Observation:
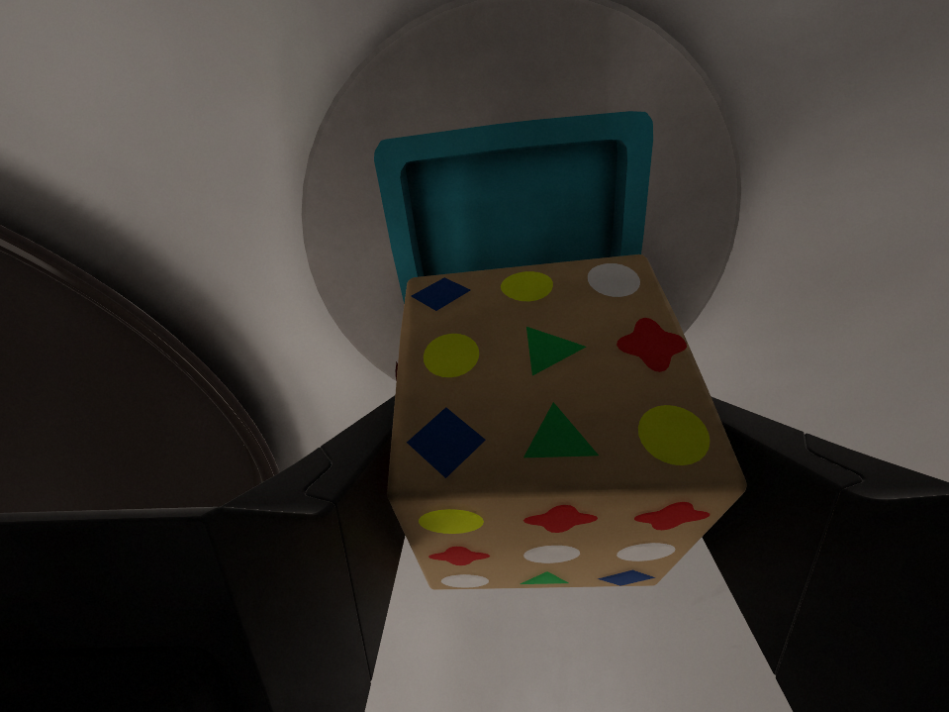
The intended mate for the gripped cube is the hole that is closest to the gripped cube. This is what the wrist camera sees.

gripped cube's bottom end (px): (526, 342)
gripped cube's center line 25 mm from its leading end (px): (536, 418)
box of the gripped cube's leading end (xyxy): [406, 250, 645, 405]
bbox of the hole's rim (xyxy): [393, 132, 629, 351]
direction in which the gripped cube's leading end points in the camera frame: [-0.01, -0.75, 0.66]
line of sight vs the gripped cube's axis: 48.1 deg
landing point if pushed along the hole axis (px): (522, 311)
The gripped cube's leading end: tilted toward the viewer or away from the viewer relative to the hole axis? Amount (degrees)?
toward, 13.3 deg
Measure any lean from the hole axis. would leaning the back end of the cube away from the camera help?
no
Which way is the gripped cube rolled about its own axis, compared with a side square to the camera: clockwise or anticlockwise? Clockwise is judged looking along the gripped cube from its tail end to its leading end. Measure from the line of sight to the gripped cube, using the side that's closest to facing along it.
clockwise
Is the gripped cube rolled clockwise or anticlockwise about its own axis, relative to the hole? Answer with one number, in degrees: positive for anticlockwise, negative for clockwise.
-0.2
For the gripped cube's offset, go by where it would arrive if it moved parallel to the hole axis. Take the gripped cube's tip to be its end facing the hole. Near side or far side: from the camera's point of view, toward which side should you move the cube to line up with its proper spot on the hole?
Near side
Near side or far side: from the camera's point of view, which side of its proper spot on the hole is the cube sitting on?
Far side
